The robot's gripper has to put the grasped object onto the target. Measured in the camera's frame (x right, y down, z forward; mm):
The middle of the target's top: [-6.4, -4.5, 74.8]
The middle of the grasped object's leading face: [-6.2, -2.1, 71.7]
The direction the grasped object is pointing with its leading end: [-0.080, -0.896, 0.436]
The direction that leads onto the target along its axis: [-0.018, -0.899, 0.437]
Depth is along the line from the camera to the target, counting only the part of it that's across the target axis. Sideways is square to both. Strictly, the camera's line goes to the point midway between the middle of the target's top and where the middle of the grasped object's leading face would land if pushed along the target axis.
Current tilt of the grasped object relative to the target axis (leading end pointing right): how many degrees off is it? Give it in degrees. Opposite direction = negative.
-3
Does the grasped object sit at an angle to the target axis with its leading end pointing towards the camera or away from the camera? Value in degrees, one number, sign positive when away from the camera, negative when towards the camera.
0
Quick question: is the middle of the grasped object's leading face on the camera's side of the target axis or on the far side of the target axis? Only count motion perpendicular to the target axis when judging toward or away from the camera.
camera's side
